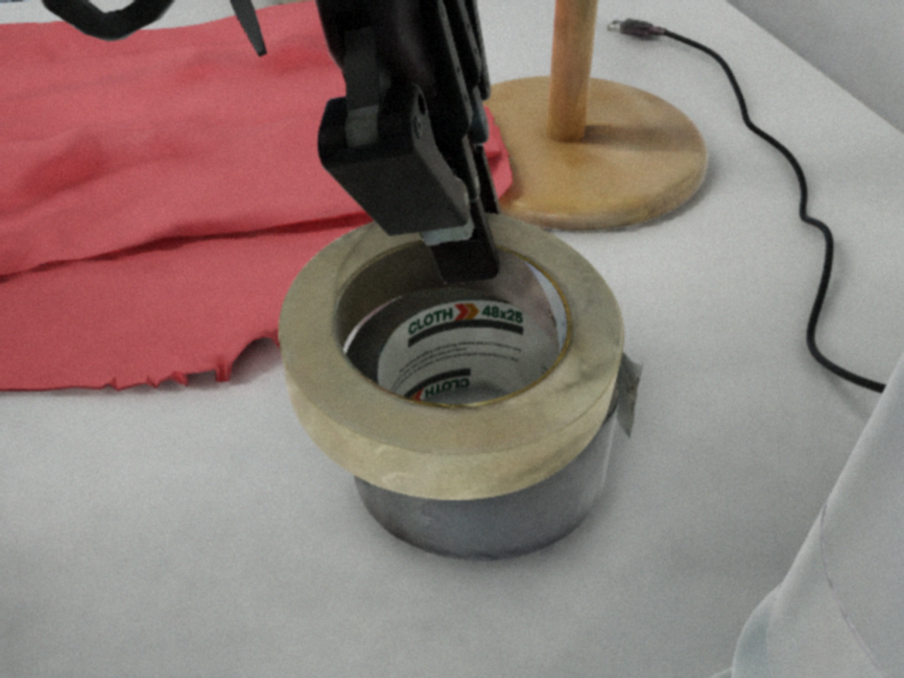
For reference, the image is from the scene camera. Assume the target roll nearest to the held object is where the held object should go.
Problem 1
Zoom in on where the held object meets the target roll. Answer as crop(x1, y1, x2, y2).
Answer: crop(130, 128, 680, 678)
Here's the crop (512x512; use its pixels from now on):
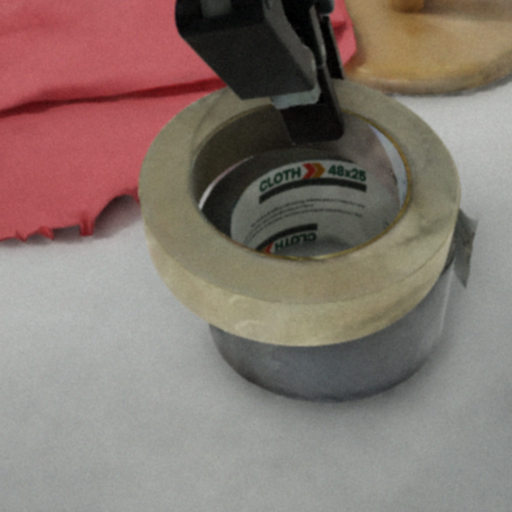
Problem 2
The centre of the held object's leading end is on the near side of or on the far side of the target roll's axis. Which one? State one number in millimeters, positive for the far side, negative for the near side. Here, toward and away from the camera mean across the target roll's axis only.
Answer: -5
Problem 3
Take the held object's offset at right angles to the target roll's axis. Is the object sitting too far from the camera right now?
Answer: No
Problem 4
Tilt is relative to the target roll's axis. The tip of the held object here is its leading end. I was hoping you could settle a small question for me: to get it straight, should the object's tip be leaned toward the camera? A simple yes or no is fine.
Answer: Yes
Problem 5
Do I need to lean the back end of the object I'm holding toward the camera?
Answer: No.
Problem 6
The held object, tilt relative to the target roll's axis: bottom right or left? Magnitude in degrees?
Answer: 3° left
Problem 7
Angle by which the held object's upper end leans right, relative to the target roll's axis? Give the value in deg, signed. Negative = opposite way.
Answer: 3
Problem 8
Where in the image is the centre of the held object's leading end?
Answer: (298, 218)
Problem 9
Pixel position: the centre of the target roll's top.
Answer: (326, 220)
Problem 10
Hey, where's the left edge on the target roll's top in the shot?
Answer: (195, 219)
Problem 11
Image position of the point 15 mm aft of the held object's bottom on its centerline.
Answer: (299, 191)
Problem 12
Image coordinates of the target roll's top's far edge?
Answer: (325, 138)
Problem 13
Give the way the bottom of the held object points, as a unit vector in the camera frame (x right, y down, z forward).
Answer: [-0.04, 0.68, 0.73]
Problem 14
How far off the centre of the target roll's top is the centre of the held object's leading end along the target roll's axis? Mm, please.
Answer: 6 mm
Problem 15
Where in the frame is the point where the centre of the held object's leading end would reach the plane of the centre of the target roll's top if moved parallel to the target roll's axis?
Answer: (298, 228)
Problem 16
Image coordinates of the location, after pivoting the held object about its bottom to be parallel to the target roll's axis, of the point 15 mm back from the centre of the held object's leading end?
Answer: (297, 189)
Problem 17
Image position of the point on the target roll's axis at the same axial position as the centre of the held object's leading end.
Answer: (326, 209)
